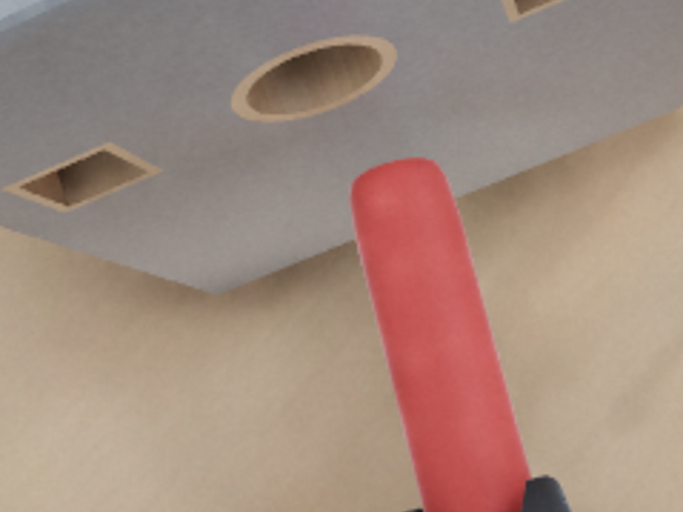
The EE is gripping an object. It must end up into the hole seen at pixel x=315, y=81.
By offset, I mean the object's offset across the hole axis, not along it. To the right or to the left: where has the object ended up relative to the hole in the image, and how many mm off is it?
To the right, 5.1 mm
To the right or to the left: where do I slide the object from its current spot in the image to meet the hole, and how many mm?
To the left, 5.1 mm
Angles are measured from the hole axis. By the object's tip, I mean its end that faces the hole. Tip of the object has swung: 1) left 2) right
2
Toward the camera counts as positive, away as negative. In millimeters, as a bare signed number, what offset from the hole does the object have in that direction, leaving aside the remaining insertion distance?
-10.1
